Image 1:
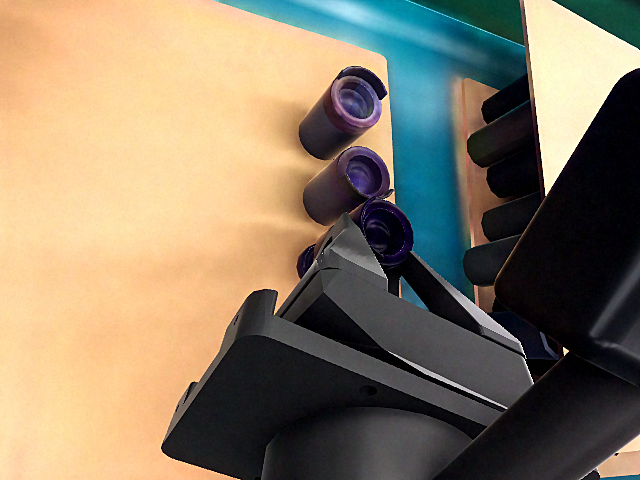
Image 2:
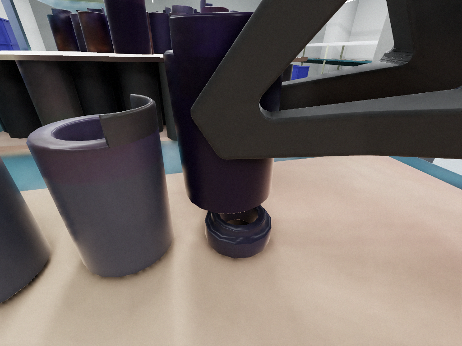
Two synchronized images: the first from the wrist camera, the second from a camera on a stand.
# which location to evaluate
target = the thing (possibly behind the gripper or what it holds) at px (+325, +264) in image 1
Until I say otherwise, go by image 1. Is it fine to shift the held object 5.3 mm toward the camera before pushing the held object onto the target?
No. Swing the held object's back end 4° down in the image, pivoting on its leading end. Then make that move, and slide it straight on.
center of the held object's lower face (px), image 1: (340, 256)
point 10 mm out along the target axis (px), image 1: (334, 261)
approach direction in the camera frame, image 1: [-0.42, 0.22, 0.88]
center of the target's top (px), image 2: (238, 211)
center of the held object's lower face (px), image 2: (228, 186)
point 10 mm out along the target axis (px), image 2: (240, 188)
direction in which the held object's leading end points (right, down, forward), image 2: [0.02, 0.84, 0.53]
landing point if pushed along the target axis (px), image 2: (228, 205)
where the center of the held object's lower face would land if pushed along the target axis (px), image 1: (333, 259)
